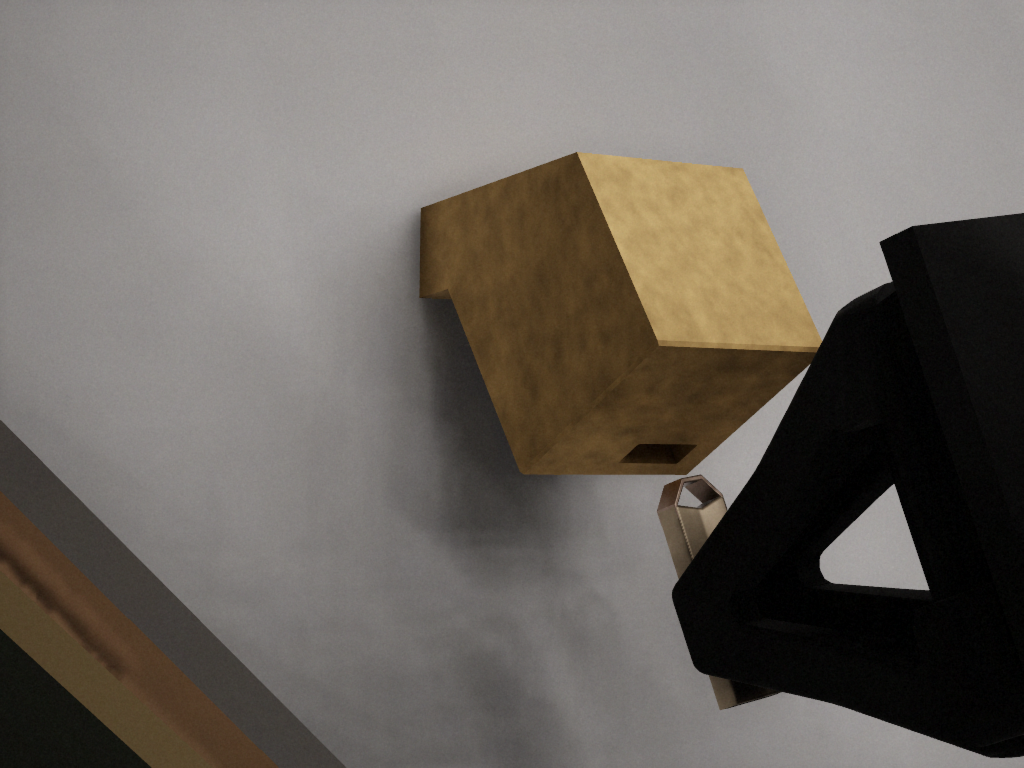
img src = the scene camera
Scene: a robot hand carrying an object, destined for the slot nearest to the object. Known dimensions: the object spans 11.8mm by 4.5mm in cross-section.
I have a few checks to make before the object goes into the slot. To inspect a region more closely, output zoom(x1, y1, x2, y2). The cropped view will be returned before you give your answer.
zoom(560, 380, 760, 580)
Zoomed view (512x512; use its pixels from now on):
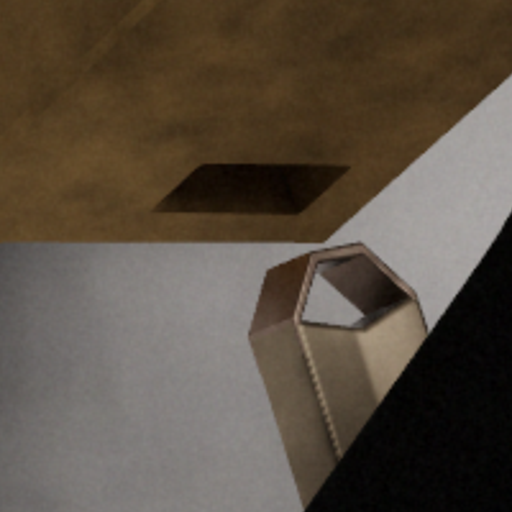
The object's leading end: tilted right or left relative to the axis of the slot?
Right
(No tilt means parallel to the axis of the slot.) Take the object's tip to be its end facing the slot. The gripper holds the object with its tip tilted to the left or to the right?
The tip is tilted to the right.
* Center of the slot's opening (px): (251, 189)
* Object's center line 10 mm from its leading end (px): (361, 405)
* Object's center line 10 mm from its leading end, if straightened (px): (371, 390)
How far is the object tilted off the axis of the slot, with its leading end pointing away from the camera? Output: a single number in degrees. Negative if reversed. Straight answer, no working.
-16.5
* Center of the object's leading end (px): (313, 255)
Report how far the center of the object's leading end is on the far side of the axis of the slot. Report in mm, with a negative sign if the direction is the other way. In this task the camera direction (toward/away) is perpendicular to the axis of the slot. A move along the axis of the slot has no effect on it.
1.7
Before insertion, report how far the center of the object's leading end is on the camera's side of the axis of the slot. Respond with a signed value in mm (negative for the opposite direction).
-1.7
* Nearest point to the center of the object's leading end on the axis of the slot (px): (280, 258)
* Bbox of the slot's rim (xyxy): [147, 163, 354, 214]
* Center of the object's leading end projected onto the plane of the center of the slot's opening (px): (284, 186)
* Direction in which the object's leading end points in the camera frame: [-0.29, -0.94, 0.15]
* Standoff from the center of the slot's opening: 5.2 mm
